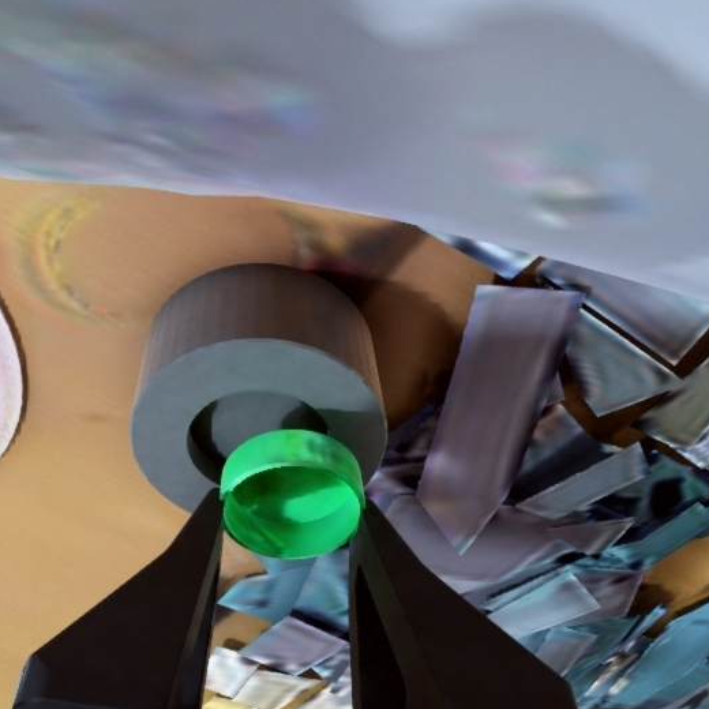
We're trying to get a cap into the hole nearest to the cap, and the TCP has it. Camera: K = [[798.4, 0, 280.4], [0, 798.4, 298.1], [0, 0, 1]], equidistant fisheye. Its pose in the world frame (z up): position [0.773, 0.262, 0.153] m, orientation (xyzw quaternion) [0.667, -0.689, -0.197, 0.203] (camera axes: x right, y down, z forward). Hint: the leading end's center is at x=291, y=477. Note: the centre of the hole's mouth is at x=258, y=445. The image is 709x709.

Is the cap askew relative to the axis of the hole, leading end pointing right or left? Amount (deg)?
1 degree right

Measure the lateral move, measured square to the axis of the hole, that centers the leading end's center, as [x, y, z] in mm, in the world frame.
[3.2, 6.9, 0.0]

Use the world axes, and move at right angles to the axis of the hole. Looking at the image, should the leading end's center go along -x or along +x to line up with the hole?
+x

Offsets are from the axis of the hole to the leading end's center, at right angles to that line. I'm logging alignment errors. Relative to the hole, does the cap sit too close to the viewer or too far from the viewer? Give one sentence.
It sits too far from the viewer.

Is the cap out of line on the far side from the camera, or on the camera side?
On the far side from the camera, 3.1 mm.

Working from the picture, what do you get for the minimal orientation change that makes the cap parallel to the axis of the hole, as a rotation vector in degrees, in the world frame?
[1, -1, 0]

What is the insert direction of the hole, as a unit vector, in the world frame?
[0.00, 0.00, -1.00]
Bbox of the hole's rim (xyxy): [186, 389, 330, 494]
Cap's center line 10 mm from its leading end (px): x=292, y=511
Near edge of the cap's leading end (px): x=291, y=425
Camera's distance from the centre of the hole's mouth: 17.4 cm
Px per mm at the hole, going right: 4.6
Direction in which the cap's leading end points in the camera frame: [0.00, -0.53, 0.85]
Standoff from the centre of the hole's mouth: 6.8 mm
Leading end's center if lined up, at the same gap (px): x=258, y=467
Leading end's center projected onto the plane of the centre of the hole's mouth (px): x=290, y=454
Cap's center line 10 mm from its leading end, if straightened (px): x=292, y=511
